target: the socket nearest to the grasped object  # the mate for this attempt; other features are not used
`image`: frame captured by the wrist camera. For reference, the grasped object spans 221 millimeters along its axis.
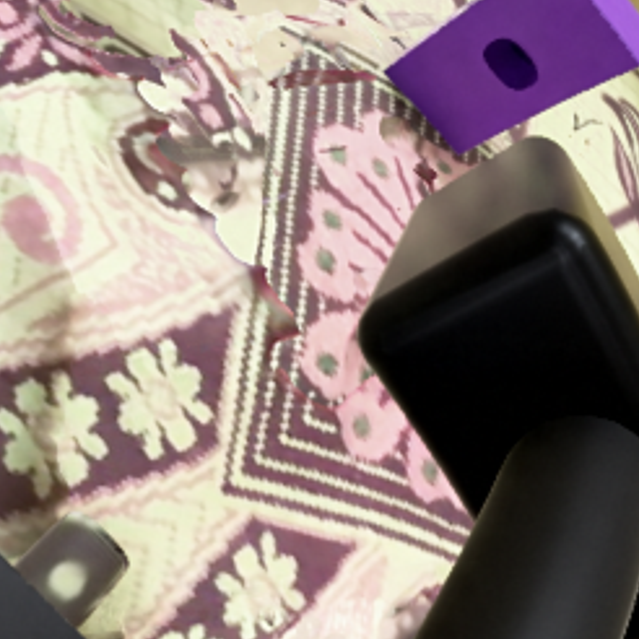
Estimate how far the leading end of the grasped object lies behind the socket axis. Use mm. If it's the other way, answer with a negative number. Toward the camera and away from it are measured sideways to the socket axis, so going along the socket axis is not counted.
14.0
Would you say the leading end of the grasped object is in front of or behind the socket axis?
Behind
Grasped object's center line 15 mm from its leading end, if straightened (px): (59, 589)
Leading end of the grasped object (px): (100, 537)
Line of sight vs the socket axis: 30°
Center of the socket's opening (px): (510, 64)
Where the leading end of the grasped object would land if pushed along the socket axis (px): (481, 78)
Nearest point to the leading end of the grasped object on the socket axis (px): (124, 543)
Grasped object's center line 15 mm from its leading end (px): (56, 585)
